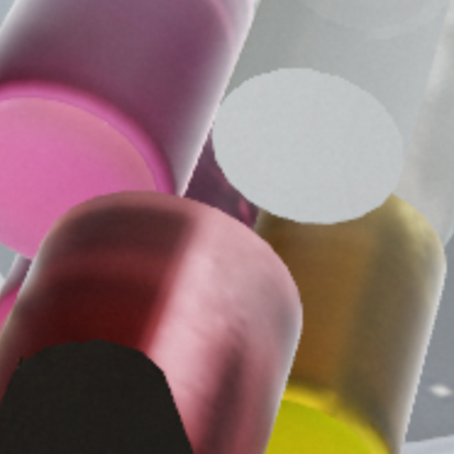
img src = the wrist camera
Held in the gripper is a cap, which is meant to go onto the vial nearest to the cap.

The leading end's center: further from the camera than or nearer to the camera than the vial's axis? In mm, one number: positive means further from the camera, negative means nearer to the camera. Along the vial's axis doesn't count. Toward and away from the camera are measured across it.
3.5

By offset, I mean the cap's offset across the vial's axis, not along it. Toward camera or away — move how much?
3.5 mm toward the camera.

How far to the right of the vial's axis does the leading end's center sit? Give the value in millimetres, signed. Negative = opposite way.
-5.0

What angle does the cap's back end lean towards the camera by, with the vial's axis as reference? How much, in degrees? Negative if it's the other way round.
0

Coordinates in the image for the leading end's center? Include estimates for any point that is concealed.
(167, 296)

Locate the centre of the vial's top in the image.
(306, 149)

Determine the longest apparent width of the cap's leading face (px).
273 px

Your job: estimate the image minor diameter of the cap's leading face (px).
189 px

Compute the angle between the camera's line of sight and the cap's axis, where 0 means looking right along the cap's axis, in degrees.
47°

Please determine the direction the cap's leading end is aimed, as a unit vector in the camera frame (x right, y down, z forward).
[0.30, -0.73, 0.62]

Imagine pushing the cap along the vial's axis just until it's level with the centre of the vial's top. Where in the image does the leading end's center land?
(219, 162)

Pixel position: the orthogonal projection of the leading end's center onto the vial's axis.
(260, 286)
